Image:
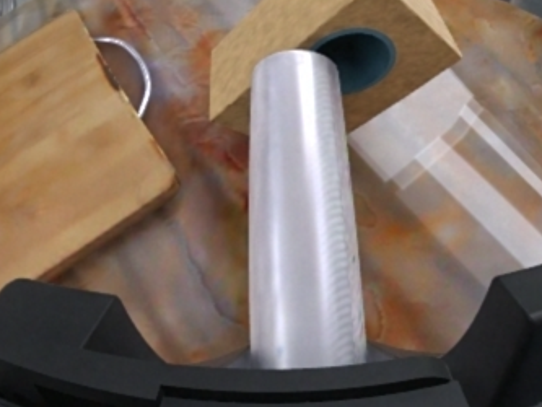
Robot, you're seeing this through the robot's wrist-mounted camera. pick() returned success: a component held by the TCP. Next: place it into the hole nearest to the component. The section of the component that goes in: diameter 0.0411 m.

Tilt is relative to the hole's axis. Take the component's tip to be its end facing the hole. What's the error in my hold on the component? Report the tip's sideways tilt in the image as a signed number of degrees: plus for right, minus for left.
6°

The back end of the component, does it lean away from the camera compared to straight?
Yes

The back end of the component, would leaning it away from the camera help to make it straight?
No

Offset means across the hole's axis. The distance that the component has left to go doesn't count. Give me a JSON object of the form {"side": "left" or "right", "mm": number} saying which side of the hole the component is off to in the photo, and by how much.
{"side": "left", "mm": 26.8}

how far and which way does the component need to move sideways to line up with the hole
26.8 mm right

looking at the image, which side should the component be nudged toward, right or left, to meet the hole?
right

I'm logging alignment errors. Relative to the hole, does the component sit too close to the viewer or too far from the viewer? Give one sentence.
It sits too close to the viewer.
